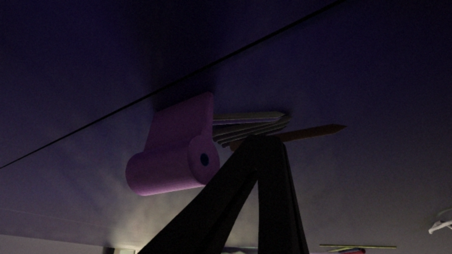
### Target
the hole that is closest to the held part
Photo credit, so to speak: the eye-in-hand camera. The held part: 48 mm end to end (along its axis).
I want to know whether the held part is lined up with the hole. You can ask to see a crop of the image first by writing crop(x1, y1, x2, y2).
crop(190, 80, 320, 210)
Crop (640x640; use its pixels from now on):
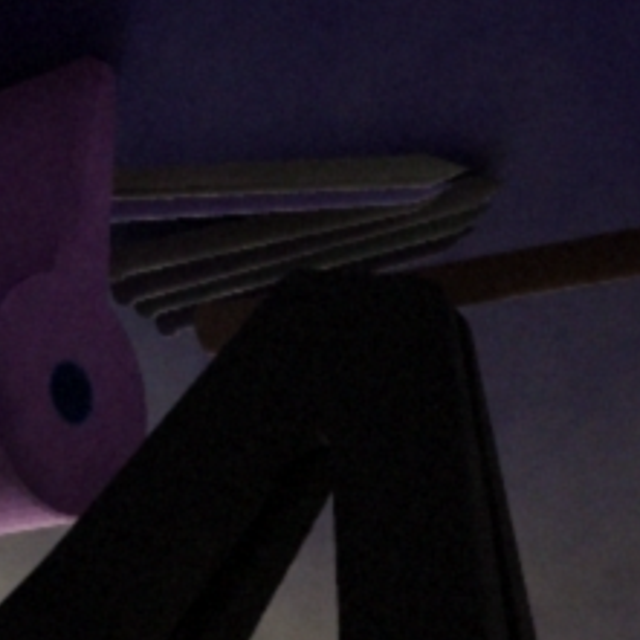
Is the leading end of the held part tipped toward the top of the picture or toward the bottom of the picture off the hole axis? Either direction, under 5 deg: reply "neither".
neither
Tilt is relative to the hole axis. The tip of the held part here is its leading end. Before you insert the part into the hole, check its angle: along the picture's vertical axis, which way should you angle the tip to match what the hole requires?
Down
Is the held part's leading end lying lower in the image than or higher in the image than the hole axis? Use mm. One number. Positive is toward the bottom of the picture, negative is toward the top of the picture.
-2.9
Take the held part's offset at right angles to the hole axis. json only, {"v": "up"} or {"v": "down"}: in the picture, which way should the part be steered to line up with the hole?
{"v": "down"}
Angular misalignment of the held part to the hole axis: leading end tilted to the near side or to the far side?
near side
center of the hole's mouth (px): (71, 392)
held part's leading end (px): (204, 328)
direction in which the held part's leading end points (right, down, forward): [-0.88, 0.19, 0.43]
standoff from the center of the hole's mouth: 15.8 mm
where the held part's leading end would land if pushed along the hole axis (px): (70, 361)
